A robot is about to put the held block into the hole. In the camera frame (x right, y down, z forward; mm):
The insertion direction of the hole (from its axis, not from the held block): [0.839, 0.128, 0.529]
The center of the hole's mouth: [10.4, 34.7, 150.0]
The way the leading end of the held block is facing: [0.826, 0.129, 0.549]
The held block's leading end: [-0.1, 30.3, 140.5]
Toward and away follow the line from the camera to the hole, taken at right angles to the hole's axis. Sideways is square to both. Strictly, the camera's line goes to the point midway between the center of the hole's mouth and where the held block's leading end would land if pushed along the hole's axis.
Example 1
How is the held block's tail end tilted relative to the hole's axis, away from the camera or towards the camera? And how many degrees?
1° towards

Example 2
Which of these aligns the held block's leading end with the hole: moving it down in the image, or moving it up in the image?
Down

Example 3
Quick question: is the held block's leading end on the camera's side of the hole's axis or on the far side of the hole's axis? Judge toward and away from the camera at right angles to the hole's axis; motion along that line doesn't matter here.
Camera's side
